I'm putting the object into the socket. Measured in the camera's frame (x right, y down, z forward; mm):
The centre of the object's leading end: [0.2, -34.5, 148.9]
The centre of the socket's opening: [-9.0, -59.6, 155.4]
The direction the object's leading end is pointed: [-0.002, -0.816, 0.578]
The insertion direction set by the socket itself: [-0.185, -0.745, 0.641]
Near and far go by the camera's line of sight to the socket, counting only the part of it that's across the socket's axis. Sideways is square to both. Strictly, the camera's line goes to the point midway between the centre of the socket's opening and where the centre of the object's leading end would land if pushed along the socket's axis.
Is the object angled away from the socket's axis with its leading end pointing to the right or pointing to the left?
right
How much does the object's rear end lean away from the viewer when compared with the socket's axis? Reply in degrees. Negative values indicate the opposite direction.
3
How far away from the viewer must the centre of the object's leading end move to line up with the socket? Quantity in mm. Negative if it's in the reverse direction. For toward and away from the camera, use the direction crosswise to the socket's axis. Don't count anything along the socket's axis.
-12
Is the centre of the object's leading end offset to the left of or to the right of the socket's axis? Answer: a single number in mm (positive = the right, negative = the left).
2
